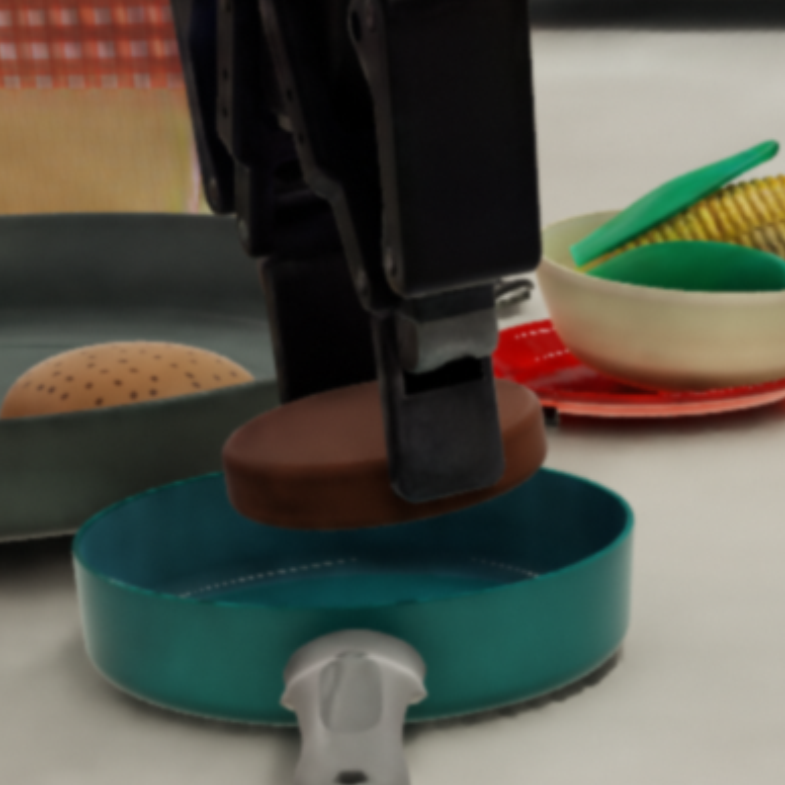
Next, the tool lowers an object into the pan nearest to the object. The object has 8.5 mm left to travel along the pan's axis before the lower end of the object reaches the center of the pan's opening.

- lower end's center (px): [388, 482]
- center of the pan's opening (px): [351, 527]
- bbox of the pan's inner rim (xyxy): [80, 458, 626, 605]
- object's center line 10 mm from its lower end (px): [381, 435]
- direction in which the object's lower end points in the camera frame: [0.17, 0.94, 0.30]
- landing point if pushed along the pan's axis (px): [390, 522]
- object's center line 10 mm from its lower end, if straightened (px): [386, 434]
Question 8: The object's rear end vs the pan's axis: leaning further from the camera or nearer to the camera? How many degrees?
nearer, 1 degree
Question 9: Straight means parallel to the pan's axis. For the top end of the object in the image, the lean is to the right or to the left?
left
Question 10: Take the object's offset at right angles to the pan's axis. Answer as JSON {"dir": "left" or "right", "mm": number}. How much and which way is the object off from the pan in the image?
{"dir": "right", "mm": 7.9}
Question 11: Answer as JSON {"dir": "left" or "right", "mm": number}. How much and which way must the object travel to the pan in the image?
{"dir": "left", "mm": 7.9}
